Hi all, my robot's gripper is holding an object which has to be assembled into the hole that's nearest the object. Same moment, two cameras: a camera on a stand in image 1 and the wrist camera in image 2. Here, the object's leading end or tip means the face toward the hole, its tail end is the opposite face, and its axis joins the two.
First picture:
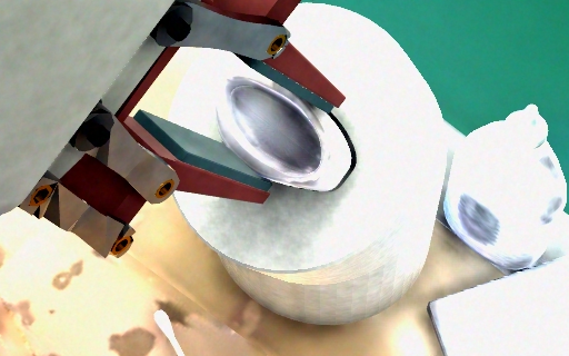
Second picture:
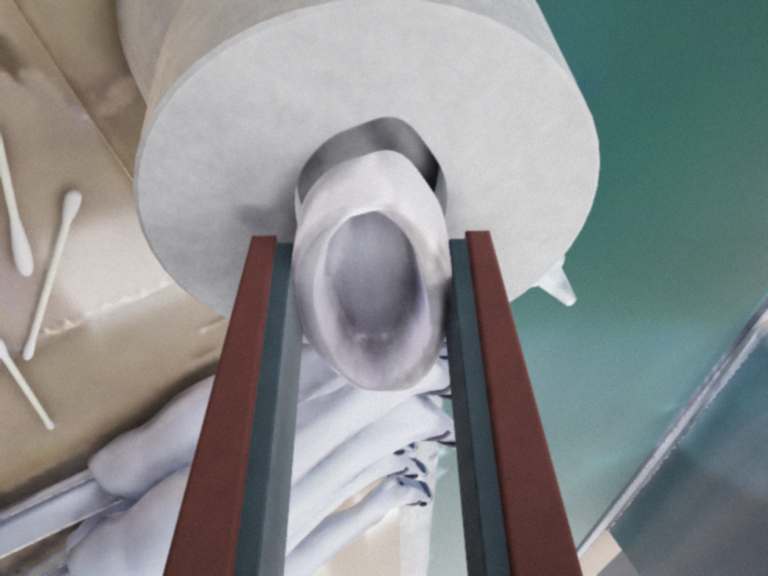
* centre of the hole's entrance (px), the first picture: (290, 134)
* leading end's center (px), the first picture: (288, 135)
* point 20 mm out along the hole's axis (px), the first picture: (269, 118)
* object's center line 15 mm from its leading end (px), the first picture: (268, 125)
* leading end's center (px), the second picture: (372, 249)
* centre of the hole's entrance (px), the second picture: (372, 221)
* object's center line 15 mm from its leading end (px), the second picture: (372, 309)
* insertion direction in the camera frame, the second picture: [-0.09, -0.77, 0.63]
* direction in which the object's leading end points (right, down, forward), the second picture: [-0.01, -0.75, 0.66]
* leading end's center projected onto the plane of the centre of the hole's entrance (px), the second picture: (370, 228)
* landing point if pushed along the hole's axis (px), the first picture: (294, 139)

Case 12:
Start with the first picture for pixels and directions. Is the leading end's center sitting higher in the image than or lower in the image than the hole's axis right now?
lower

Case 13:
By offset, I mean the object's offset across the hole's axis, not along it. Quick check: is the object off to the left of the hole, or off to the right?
It's off to the right.

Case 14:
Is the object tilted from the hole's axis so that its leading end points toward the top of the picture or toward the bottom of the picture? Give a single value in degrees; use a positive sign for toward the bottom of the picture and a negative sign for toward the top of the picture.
-2.1

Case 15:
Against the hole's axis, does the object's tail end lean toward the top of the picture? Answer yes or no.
no
